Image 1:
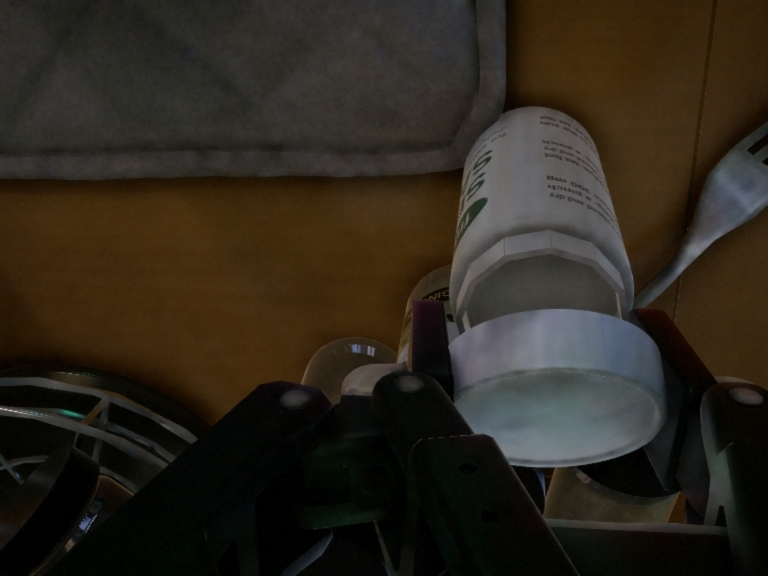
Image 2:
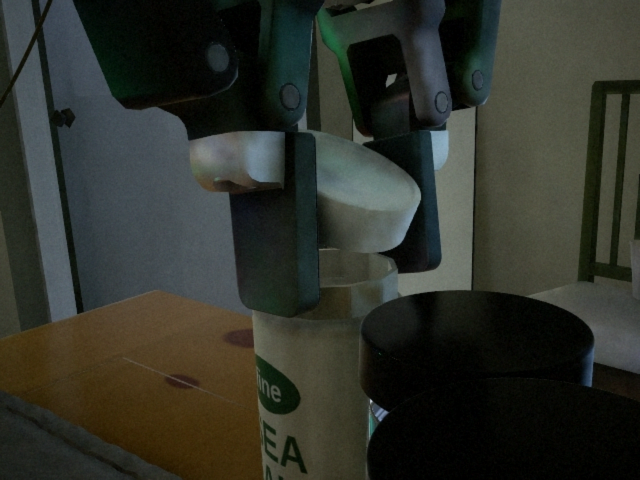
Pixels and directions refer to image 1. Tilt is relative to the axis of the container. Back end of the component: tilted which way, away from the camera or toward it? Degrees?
Away from the camera, 24.9°
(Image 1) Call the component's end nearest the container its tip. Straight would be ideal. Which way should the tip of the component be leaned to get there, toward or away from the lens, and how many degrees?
Away from the lens, 24.9°
